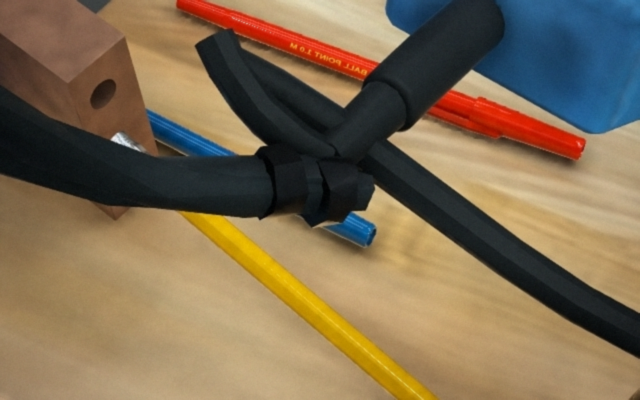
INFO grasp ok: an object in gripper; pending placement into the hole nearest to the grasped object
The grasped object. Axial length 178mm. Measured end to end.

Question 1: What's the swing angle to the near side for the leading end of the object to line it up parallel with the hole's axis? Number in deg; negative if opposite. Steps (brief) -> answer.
Leading end at (115, 142)
50 mm back along its center line: (250, 257)
If it were straight, that would be at (246, 241)
The difference has a component of 16.9 px to the far side
At about 1.7 px/mm, that's 16.9 / 1.7 = 9.9 mm
Its rear end leans asin(9.9 / 50) = 11° that way, so its leading end points to the near side
Final answer: -11
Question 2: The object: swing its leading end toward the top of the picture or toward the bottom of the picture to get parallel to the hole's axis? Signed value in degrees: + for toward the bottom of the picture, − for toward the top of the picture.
3
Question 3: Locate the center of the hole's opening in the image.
(103, 94)
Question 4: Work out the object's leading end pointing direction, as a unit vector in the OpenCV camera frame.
[-0.75, -0.62, 0.24]
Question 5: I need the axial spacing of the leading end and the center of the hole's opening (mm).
11.8 mm
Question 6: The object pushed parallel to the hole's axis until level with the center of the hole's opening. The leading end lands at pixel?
(86, 120)
